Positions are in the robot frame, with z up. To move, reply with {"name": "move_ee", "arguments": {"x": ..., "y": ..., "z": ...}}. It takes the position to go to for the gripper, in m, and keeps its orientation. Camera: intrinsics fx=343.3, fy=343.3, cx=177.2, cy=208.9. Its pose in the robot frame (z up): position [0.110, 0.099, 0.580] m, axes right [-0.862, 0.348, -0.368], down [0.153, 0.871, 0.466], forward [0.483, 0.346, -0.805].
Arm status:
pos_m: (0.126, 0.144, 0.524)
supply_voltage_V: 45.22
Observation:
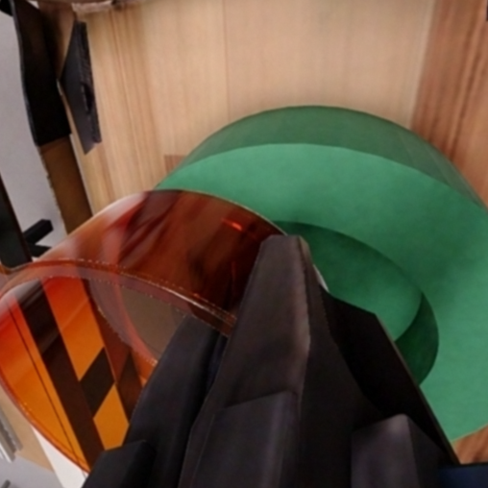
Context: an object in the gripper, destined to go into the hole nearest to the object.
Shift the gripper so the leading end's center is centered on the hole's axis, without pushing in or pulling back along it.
{"name": "move_ee", "arguments": {"x": 0.105, "y": 0.167, "z": 0.524}}
